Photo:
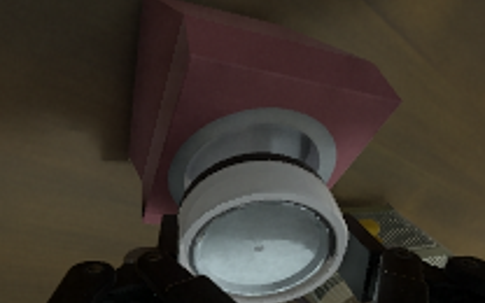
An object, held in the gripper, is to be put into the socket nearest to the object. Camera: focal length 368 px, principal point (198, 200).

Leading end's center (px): (252, 214)
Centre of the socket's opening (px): (251, 177)
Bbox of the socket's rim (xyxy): [184, 123, 319, 218]
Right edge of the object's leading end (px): (328, 197)
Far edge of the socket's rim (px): (260, 215)
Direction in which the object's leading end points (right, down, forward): [-0.03, -0.64, 0.77]
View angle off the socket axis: 49 degrees
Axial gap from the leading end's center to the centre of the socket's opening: 29.1 mm
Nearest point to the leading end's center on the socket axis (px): (262, 221)
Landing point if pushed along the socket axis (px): (242, 170)
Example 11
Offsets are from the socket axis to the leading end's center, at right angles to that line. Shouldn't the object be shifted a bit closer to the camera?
No
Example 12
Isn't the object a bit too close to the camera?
Yes
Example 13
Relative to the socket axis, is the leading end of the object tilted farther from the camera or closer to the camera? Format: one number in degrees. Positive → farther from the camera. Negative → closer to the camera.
11
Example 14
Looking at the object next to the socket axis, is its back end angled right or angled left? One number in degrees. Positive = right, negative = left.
-1
